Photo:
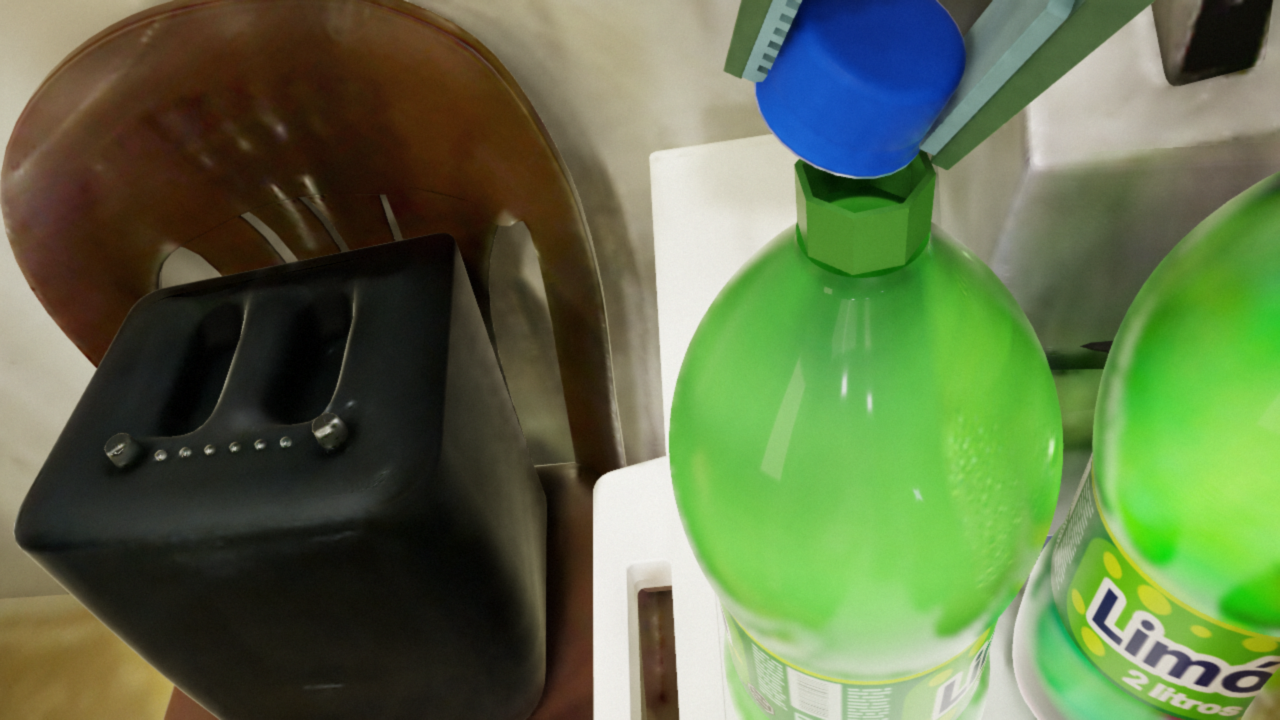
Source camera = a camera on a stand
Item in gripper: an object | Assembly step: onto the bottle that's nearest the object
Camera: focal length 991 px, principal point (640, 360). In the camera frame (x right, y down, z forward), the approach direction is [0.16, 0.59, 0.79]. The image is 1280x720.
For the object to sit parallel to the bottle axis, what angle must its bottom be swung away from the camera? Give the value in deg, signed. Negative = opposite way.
-6
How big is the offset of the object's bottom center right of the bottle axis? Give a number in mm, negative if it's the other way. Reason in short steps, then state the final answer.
Bottom at (840, 106), bottle at (863, 168)
Gap along the axis ≈ 12.0 mm
Pushed straight on, it lands at (840, 158)
Its miss has a component of 23.7 px left
Scale that way ≈ 5.58 px/mm
Offset = 23.7 / 5.58 = 4.2 mm
=> -4.2
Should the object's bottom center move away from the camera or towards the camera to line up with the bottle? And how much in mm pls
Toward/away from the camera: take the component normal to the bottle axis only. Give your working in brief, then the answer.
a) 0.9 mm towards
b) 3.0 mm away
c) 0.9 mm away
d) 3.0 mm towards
Bottom at (840, 106), bottle at (863, 168)
Gap along the axis ≈ 12.0 mm
Pushed straight on, it lands at (840, 158)
Its miss has a component of 11.5 px away from the camera
Scale that way ≈ 3.78 px/mm
Offset = 11.5 / 3.78 = 3.0 mm
=> d
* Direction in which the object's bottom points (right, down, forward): [-0.22, 0.46, 0.86]
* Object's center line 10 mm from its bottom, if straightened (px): (839, 59)
